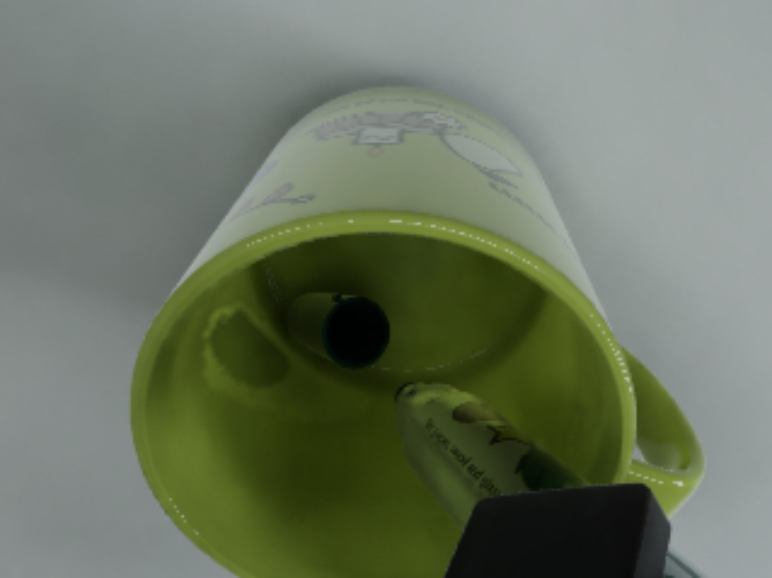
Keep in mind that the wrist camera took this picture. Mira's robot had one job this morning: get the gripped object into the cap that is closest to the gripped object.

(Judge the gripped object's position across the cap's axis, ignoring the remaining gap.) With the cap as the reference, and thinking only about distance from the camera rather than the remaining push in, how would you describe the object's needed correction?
Further from the camera

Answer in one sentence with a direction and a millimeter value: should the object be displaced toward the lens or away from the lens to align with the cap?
It should be displaced 2 mm away from the lens.

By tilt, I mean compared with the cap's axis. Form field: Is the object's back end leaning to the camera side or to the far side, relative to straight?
The back end leans 5° to the camera side.

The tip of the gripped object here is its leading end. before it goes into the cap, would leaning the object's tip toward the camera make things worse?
no

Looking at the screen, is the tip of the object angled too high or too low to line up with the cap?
Too high

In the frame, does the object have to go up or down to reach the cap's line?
It has to go up in the frame.

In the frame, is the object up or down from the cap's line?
It's down from the line in the frame.

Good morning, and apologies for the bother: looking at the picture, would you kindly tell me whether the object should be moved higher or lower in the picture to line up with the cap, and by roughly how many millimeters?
Higher, by 9 mm
